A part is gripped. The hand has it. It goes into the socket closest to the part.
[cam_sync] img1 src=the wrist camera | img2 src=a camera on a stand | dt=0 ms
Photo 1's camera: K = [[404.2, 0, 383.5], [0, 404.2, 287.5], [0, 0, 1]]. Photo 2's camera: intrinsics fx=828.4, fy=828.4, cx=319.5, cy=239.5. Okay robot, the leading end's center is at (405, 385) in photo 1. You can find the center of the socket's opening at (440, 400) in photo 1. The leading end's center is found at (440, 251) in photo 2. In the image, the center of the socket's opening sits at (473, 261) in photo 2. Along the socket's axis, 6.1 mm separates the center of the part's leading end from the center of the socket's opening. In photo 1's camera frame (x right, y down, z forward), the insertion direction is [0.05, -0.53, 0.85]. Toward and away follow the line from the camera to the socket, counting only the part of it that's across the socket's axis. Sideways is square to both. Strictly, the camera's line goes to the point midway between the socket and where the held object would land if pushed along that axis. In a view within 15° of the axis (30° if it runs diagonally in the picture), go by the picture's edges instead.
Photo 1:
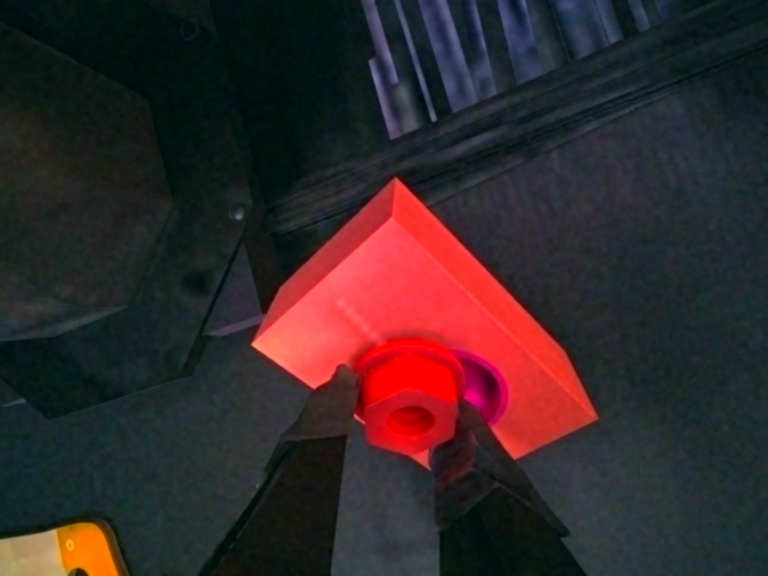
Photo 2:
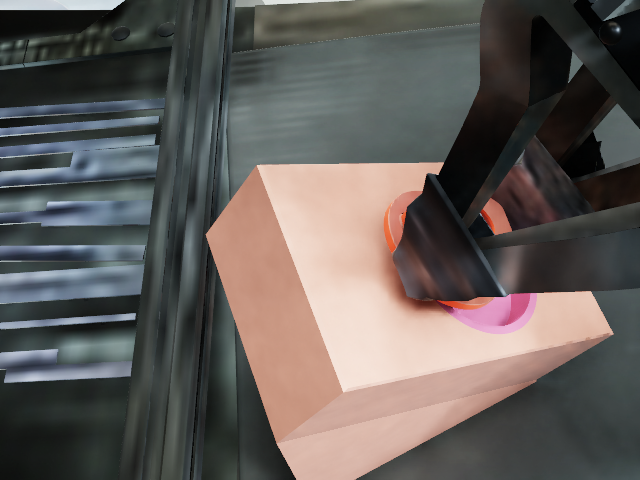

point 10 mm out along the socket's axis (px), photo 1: (442, 426)
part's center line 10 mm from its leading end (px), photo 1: (409, 412)
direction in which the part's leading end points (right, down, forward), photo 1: [-0.05, -0.52, 0.85]
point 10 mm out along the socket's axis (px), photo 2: (497, 241)
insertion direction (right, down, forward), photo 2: [-0.48, 0.51, 0.72]
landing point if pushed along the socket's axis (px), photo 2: (426, 263)
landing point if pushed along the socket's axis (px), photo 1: (406, 370)
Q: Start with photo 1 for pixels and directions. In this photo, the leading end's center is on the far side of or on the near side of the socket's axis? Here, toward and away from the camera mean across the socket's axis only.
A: near side
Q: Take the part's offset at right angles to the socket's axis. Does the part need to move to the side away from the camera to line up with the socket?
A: Yes
